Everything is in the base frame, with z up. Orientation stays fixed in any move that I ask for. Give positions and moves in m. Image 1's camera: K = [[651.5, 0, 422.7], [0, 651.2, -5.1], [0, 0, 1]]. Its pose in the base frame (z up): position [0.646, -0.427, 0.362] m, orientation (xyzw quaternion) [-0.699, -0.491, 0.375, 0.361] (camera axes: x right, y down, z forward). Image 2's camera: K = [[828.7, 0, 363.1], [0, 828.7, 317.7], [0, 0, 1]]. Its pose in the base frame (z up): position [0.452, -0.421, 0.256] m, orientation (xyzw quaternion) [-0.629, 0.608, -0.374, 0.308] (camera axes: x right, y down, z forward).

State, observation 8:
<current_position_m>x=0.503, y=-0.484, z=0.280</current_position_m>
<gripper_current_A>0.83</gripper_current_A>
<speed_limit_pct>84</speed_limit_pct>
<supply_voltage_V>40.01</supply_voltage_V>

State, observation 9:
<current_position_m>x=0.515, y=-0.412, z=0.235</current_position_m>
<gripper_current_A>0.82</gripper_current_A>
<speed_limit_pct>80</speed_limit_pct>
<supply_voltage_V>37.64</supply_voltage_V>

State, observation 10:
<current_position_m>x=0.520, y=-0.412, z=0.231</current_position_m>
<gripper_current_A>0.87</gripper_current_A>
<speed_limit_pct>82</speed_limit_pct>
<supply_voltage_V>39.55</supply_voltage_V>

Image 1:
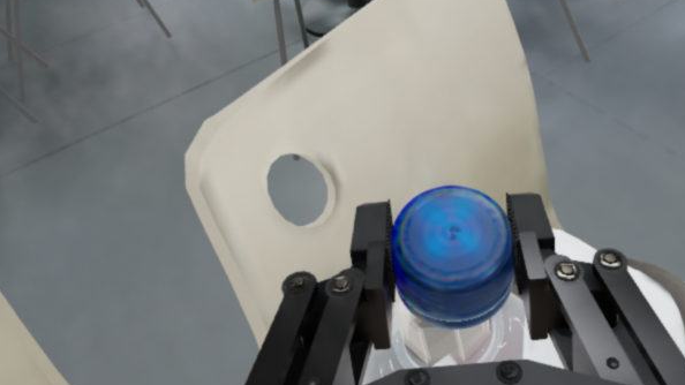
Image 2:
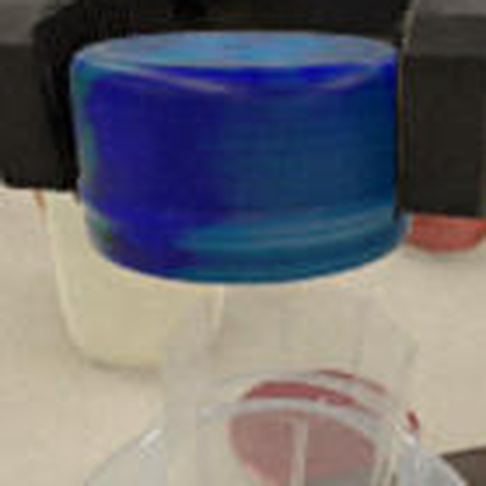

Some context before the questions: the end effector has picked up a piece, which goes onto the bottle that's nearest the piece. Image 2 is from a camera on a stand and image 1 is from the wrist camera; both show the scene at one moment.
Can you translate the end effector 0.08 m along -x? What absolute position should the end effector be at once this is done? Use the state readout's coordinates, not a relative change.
x=0.440, y=-0.412, z=0.231

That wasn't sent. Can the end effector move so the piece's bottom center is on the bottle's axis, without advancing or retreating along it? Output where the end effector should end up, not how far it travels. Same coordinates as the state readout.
x=0.515, y=-0.417, z=0.231
